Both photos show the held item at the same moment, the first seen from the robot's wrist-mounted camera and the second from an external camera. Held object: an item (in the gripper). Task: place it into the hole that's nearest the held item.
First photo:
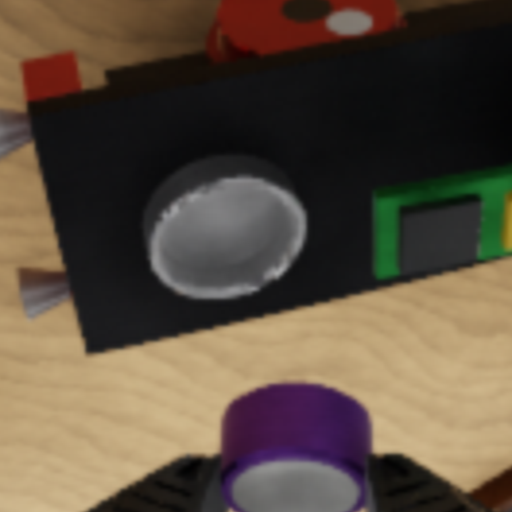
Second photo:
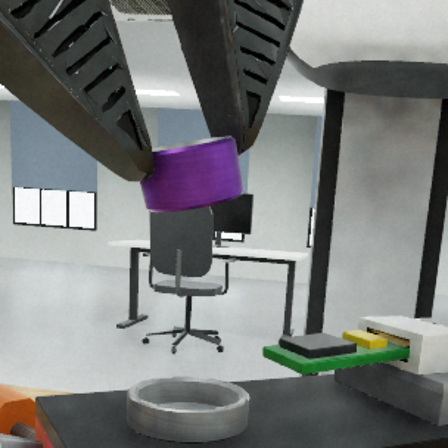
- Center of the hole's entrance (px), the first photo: [229, 242]
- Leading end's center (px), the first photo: [296, 423]
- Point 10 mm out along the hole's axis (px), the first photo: [245, 290]
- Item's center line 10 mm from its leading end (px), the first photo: [295, 493]
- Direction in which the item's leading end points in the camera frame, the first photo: [0.01, -0.63, 0.77]
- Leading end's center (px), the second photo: [195, 201]
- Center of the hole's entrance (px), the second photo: [189, 392]
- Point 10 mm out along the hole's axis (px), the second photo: [191, 341]
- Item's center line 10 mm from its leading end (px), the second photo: [184, 144]
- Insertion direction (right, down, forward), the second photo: [-0.07, 0.97, 0.21]
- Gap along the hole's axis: 35.4 mm
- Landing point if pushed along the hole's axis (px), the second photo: [187, 389]
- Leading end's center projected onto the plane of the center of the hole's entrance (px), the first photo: [230, 231]
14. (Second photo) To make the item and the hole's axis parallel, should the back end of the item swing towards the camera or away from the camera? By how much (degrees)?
Away, 9°
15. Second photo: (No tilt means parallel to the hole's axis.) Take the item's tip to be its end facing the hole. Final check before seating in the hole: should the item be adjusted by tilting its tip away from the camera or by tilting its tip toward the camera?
It should be adjusted by tilting its tip 9° toward the camera.
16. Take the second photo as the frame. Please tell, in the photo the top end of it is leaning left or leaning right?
left
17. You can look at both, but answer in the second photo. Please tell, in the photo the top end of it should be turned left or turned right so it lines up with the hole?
right
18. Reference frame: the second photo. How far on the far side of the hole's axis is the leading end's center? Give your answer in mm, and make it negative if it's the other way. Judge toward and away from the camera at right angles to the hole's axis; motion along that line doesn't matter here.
1.9
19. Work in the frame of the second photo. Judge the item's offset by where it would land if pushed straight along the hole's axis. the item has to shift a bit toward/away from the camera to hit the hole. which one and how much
toward, 1.9 mm
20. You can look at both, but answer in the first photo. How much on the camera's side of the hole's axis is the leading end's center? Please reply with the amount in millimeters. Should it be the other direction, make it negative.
1.9
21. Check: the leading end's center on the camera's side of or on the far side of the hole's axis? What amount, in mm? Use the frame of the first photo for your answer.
Camera's side, 1.9 mm
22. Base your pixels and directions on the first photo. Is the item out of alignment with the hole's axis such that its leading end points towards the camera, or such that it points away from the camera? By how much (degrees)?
0°
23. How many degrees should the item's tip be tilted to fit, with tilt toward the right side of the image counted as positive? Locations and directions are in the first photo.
-17°
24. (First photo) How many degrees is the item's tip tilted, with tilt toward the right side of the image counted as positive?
17°
